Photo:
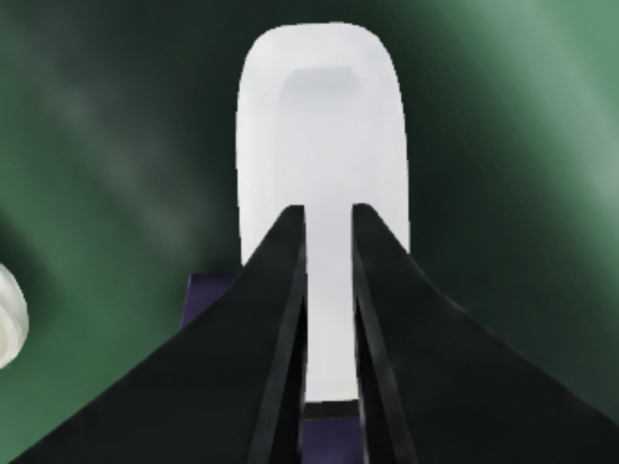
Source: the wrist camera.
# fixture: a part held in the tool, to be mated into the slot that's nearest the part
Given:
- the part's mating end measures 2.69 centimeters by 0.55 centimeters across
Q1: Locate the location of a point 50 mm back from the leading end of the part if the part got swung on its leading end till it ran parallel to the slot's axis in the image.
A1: (325, 142)

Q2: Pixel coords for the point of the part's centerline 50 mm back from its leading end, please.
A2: (321, 138)

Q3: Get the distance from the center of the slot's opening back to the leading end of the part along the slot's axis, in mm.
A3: 4 mm

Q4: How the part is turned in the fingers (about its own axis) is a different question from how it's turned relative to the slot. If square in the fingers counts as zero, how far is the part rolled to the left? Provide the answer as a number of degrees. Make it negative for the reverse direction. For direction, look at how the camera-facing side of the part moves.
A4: -1

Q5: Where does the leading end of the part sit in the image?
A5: (329, 398)

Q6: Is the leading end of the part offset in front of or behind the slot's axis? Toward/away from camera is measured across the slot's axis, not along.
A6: In front

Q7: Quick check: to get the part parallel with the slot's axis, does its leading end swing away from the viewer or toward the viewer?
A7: Away

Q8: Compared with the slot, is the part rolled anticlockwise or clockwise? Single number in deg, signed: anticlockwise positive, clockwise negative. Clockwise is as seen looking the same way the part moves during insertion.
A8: -5

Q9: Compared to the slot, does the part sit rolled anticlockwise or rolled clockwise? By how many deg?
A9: Clockwise, 5°

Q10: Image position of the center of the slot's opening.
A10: (332, 405)

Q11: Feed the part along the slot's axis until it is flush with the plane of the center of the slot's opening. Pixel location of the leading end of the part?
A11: (329, 414)
